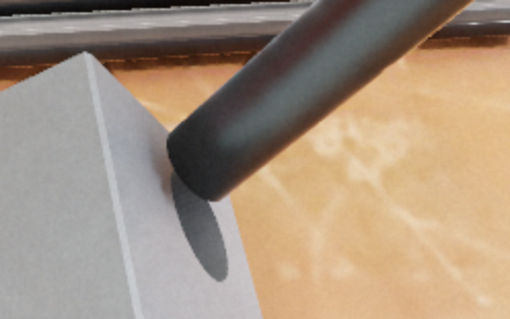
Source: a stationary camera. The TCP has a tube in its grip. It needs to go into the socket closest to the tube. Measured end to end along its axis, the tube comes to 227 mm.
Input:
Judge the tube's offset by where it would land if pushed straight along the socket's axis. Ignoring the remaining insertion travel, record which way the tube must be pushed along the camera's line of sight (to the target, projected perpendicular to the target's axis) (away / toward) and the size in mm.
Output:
Away, 4.9 mm

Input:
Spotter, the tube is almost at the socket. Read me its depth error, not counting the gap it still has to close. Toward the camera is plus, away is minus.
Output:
+4.9 mm

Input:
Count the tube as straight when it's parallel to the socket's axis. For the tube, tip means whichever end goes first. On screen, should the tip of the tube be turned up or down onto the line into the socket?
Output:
up

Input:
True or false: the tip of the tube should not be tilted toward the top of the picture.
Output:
False

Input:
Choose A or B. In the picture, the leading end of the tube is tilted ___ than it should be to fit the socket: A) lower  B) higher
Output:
A

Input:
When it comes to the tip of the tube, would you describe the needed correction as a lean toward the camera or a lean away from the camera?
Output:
Toward

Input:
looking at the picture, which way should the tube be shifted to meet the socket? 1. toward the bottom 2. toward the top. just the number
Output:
1
